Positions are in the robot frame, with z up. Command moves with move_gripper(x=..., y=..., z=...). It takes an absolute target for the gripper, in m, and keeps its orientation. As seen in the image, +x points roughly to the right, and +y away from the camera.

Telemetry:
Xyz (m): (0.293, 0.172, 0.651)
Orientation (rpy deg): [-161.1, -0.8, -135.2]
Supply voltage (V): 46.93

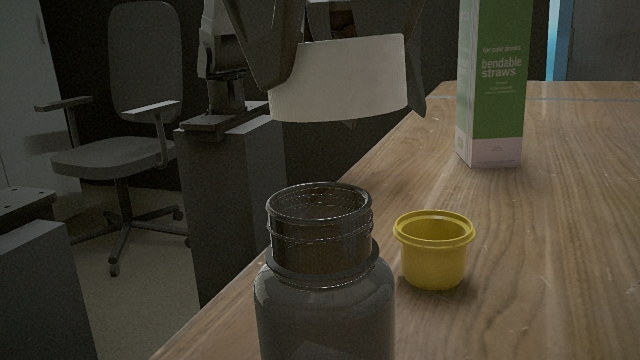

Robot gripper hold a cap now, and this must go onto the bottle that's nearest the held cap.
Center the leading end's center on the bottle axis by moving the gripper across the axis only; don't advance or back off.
move_gripper(x=0.285, y=0.180, z=0.651)

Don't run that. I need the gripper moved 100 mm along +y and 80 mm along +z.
move_gripper(x=0.293, y=0.272, z=0.731)
